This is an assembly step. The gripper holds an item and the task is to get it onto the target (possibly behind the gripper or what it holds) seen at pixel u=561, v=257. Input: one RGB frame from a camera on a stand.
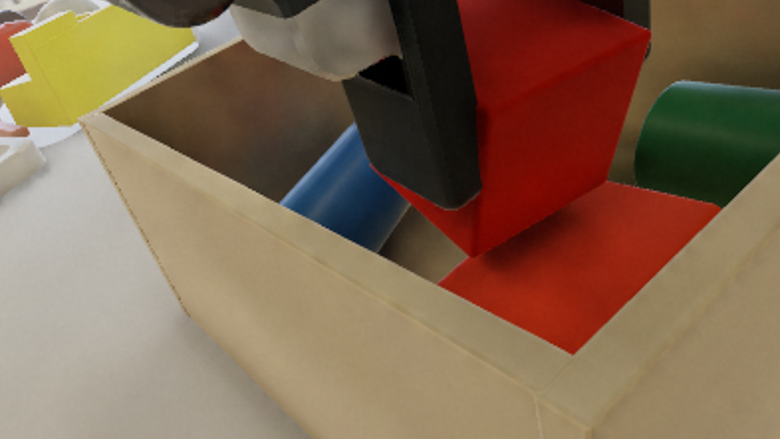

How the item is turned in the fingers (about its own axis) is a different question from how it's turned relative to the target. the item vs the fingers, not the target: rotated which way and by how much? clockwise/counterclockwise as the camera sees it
clockwise, 5.8°

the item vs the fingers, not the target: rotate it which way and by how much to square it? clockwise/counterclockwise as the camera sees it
counterclockwise, 5.8°

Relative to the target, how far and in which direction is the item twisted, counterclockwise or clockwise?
It's twisted 11.6° clockwise.

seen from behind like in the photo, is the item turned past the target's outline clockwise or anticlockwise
clockwise

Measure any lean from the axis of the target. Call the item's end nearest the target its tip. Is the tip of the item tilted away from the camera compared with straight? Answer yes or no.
yes

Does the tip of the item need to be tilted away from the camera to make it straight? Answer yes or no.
no

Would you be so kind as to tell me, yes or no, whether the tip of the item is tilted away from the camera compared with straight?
Yes

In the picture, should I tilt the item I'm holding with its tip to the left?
No

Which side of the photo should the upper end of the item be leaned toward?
The left.

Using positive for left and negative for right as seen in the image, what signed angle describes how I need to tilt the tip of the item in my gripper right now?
-12.1°

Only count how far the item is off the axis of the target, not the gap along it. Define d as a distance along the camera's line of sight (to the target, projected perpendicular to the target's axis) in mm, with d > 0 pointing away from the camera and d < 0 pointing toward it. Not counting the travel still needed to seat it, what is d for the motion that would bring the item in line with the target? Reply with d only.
-13.2

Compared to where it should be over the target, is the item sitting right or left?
left

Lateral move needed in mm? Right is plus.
11.0 mm
